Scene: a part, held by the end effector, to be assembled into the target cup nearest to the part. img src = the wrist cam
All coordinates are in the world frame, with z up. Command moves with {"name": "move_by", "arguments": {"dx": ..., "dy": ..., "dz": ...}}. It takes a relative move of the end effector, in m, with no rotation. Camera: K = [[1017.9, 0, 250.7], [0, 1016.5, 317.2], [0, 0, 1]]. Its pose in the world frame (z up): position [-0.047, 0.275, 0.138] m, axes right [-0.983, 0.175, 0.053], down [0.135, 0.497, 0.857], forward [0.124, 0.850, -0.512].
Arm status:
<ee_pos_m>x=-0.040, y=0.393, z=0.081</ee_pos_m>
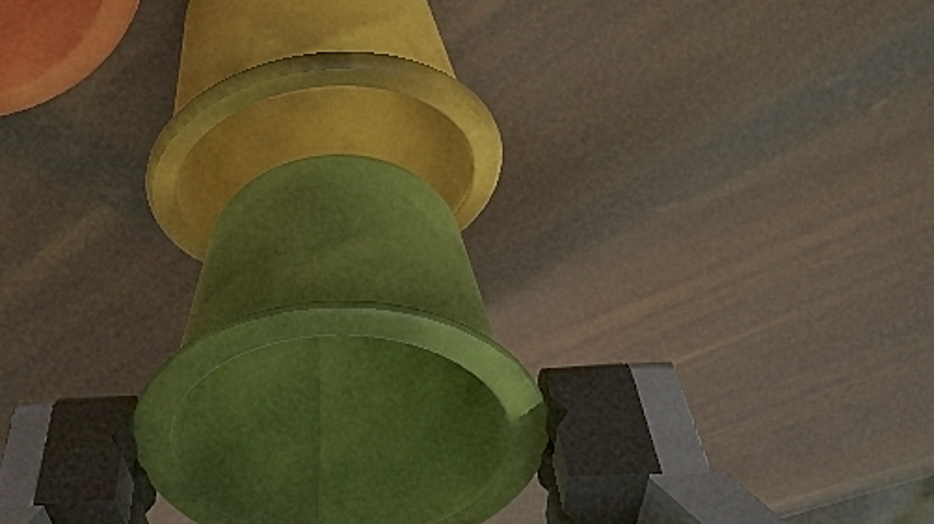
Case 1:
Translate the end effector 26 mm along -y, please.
{"name": "move_by", "arguments": {"dx": 0.000, "dy": -0.026, "dz": 0.000}}
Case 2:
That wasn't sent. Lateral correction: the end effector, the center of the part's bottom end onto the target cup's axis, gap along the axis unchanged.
{"name": "move_by", "arguments": {"dx": 0.001, "dy": 0.004, "dz": 0.000}}
